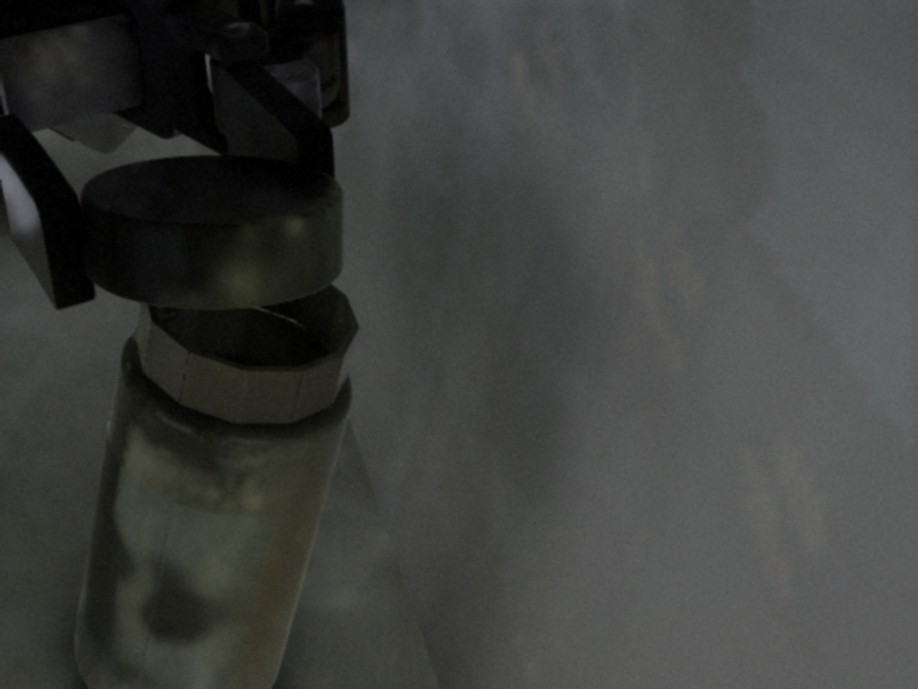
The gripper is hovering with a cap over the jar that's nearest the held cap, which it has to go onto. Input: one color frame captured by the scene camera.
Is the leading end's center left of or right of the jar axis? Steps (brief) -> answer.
Leading end at x=215, y=266, jar at x=253, y=307
Gap along the axis ≈ 7.7 mm
Pushed straight on, it lands at x=209, y=303
Its miss has a component of 44.0 px left
Scale that way ≈ 5.7 px/mm
Offset = 44.0 / 5.7 = 7.7 mm
Final answer: Left
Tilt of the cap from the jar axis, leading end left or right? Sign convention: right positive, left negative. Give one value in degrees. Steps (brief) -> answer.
Leading end at x=215, y=266
10 mm back along its center line: x=214, y=211
If it were straight, that would be at x=225, y=217
The difference has a component of 11.8 px left
At about 5.94 px/mm, that's 11.8 / 5.94 = 2.0 mm
Its top leans asin(2.0 / 10) = 12° that way, so its leading end points right
Final answer: 12
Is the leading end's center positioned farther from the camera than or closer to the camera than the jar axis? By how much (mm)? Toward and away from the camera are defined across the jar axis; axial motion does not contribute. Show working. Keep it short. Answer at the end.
Leading end at x=215, y=266, jar at x=253, y=307
Gap along the axis ≈ 7.7 mm
Pushed straight on, it lands at x=209, y=303
Its miss has a component of 4.2 px closer to the camera
Scale that way ≈ 3.11 px/mm
Offset = 4.2 / 3.11 = 1.4 mm
Final answer: 1.4 mm closer
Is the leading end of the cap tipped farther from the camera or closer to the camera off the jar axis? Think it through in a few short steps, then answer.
If it were straight, the cap would be seen about 58° from end-on
It's seen about 71° from end-on
Its top leans 71 - 58 = 13° farther from the camera, so its leading end points closer to the camera
Final answer: Closer
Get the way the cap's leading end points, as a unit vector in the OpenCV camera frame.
[-0.04, 0.93, 0.38]
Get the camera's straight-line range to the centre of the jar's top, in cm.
26.7 cm
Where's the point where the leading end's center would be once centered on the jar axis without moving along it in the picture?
x=260, y=271
